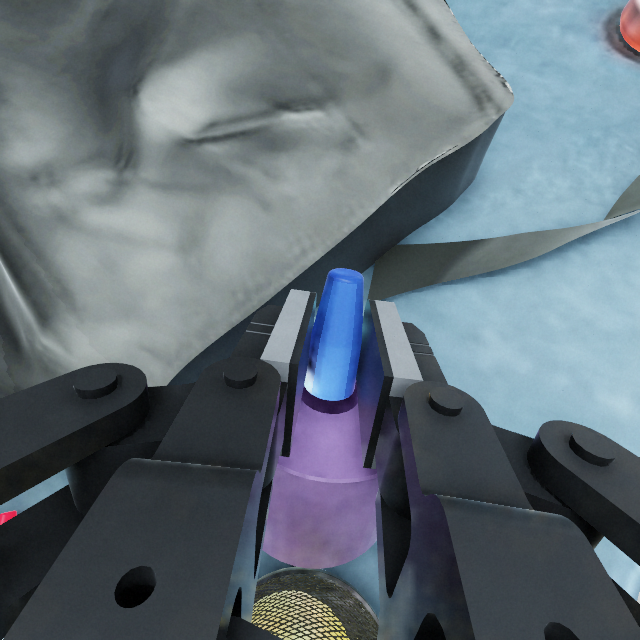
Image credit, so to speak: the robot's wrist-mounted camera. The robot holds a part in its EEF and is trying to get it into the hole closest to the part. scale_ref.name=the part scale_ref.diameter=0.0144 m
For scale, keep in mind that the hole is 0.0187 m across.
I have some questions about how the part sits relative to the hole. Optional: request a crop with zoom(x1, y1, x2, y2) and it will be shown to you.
zoom(190, 230, 460, 500)
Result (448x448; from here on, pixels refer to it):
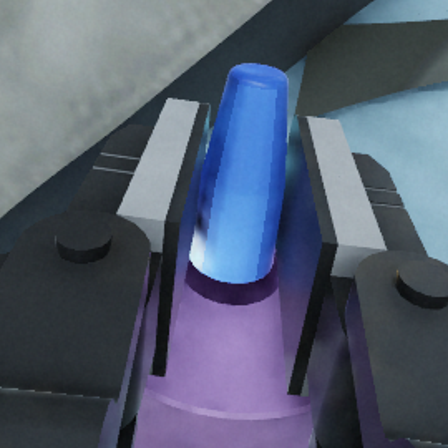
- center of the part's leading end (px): (230, 258)
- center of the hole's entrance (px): (230, 264)
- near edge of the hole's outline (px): (223, 304)
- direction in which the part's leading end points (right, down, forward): [-0.12, 0.90, 0.41]
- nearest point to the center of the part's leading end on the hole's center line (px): (233, 248)
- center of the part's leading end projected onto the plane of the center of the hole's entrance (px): (227, 275)
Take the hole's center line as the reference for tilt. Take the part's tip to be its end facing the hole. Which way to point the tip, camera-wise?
Away from the camera.
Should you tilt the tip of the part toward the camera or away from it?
away
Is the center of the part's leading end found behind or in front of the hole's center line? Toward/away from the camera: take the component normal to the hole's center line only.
in front
